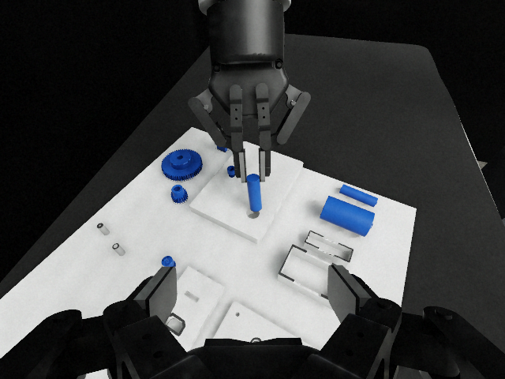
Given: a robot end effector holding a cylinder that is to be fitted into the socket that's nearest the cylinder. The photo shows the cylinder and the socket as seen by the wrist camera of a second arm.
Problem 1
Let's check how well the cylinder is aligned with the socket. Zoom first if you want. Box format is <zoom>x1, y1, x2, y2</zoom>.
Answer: <zoom>210, 130, 310, 230</zoom>
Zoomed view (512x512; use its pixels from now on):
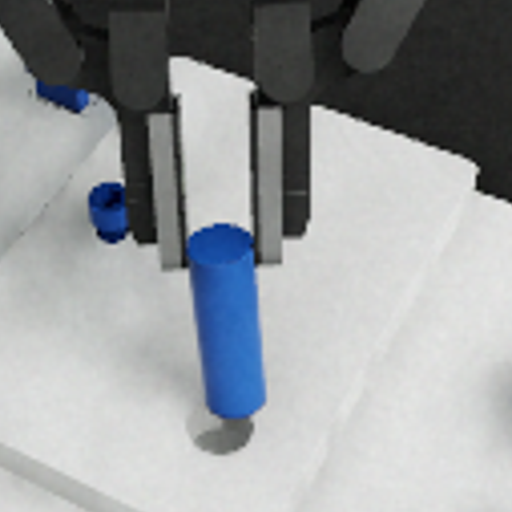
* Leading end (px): (235, 398)
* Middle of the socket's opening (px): (220, 426)
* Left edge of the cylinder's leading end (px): (204, 400)
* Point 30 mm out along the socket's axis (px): (220, 355)
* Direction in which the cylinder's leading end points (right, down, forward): [0.09, 0.77, 0.63]
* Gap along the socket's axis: 5 mm
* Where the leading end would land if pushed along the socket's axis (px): (235, 410)
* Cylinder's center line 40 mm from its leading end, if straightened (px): (237, 298)
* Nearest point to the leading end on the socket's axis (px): (220, 415)
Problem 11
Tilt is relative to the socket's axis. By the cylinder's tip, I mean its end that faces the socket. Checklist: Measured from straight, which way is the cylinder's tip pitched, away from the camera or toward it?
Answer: The tip is pitched 12° toward the camera.
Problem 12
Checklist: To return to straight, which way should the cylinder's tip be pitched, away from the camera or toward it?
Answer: The tip should be pitched 12° away from the camera.
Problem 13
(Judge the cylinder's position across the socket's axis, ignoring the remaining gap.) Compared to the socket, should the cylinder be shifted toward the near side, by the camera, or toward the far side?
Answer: Toward the near side, 5 mm.
